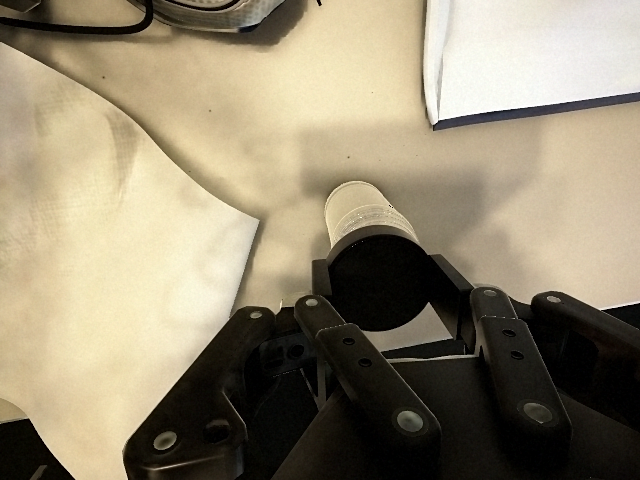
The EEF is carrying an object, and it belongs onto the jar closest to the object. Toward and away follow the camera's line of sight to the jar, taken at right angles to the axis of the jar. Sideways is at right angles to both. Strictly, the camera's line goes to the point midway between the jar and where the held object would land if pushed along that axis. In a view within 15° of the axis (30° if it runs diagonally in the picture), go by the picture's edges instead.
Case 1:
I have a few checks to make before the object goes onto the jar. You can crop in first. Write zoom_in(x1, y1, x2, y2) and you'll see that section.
zoom_in(260, 210, 440, 390)
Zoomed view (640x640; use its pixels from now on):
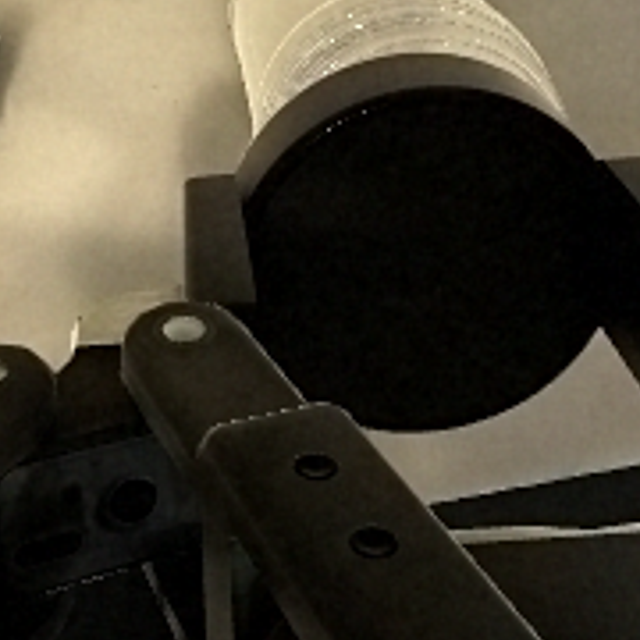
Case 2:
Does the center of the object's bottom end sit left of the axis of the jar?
Yes
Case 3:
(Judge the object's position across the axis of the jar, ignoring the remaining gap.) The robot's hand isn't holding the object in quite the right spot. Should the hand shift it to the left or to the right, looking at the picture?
It should shift it to the right.
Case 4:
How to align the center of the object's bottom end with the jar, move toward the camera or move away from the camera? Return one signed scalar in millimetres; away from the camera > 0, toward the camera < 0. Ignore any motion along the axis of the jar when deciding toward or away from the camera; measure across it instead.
+2.8
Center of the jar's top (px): (429, 182)
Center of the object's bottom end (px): (408, 224)
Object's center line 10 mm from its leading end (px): (423, 261)
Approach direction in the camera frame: [-0.04, -0.34, 0.94]
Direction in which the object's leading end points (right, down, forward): [-0.05, -0.38, 0.92]
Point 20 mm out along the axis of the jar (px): (459, 241)
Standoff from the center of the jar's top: 15.0 mm
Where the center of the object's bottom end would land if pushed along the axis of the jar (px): (389, 181)
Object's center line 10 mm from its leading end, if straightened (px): (423, 258)
